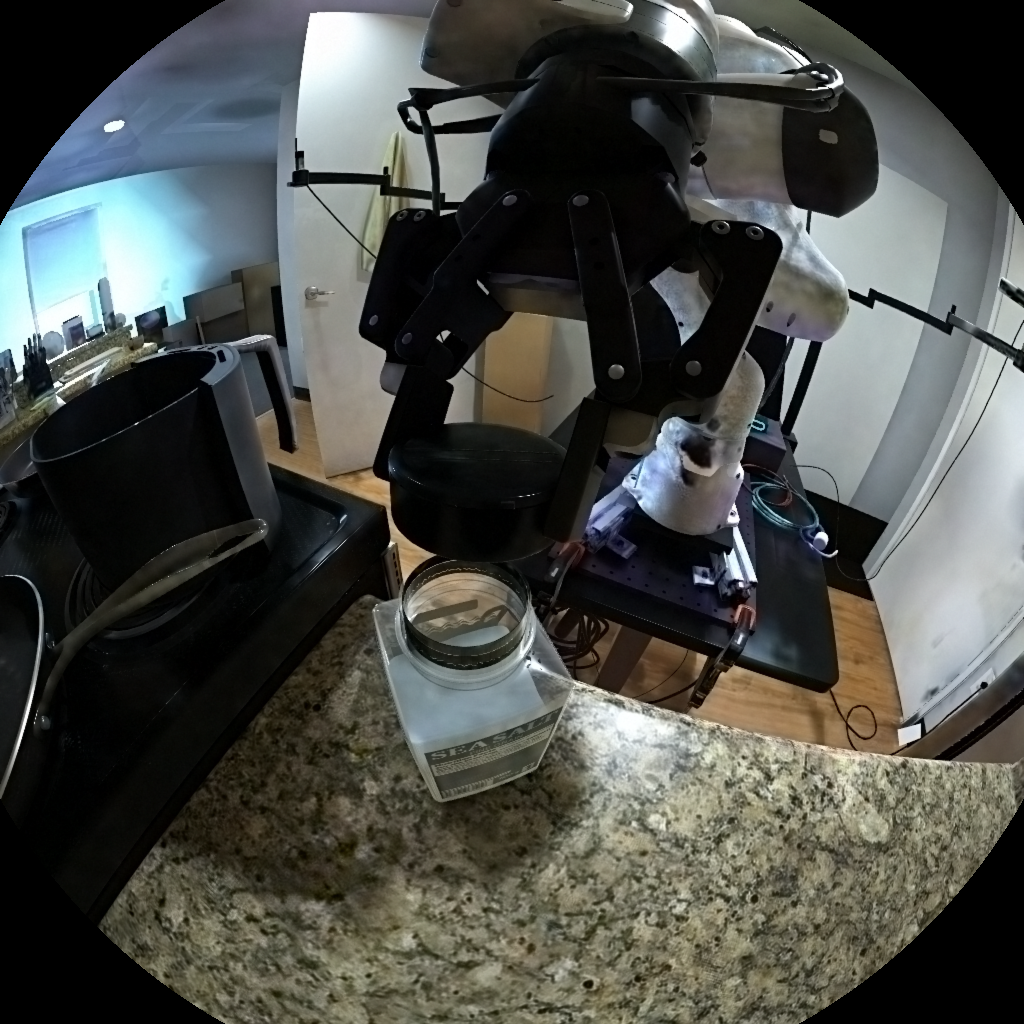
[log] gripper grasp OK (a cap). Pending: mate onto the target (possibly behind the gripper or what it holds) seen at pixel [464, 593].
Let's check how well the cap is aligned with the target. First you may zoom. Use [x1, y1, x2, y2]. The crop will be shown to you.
[310, 400, 680, 770]
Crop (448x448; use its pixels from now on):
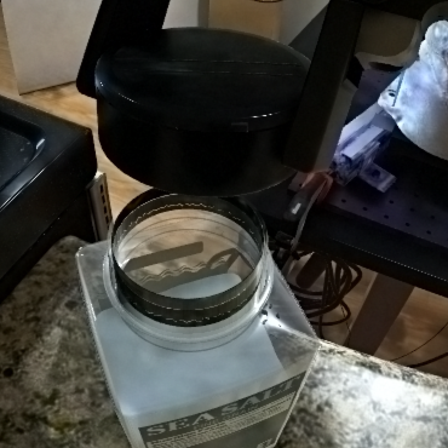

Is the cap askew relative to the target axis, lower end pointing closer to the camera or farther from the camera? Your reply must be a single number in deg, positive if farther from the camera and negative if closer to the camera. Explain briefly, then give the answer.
If it were straight, the cap would be seen about 52° from end-on
It's seen about 59° from end-on
Its rear end leans 59 - 52 = 7° farther from the camera, so its lower end points closer to the camera
So: -7

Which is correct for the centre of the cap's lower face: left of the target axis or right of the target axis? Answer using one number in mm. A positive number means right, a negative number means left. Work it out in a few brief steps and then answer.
Lower end at [204, 131], target at [187, 234]
Gap along the axis ≈ 35.2 mm
Pushed straight on, it lands at [202, 222]
Its miss has a component of 15.2 px right
Scale that way ≈ 3.3 px/mm
Offset = 15.2 / 3.3 = 4.6 mm
So: 4.6

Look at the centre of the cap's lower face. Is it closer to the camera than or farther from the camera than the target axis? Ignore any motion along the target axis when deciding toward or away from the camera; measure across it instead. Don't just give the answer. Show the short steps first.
Lower end at [204, 131], target at [187, 234]
Gap along the axis ≈ 35.2 mm
Pushed straight on, it lands at [202, 222]
Its miss has a component of 12.0 px farther from the camera
Scale that way ≈ 2.49 px/mm
Offset = 12.0 / 2.49 = 4.8 mm
So: Farther
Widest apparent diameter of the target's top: 161 px
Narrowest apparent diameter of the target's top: 124 px
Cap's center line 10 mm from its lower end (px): [207, 97]
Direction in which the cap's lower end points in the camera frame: [-0.10, 0.85, 0.52]
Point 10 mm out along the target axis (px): [187, 211]
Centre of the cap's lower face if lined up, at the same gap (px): [186, 143]
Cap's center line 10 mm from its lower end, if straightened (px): [205, 99]
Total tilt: 7 deg
